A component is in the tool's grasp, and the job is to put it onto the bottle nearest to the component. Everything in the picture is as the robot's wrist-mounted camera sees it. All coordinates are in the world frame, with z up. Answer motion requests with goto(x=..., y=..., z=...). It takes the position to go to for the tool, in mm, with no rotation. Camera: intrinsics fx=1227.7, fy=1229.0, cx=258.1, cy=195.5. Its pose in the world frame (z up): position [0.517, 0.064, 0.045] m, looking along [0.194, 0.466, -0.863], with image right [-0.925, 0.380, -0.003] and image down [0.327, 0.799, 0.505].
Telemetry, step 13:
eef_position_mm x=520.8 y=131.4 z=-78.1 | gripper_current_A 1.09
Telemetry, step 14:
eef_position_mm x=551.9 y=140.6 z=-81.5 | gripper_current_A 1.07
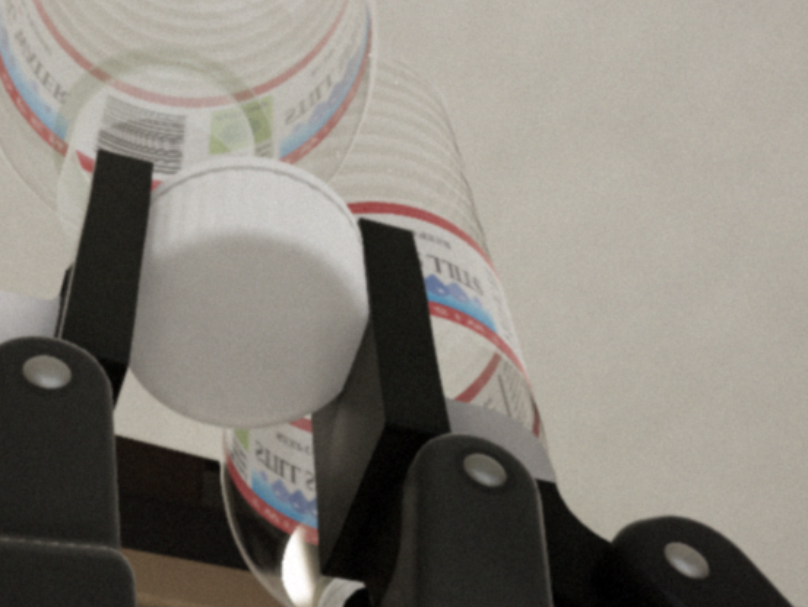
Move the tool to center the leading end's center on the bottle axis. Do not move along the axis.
goto(x=561.5, y=134.5, z=-81.5)

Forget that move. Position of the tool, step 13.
x=520.8 y=131.4 z=-78.1
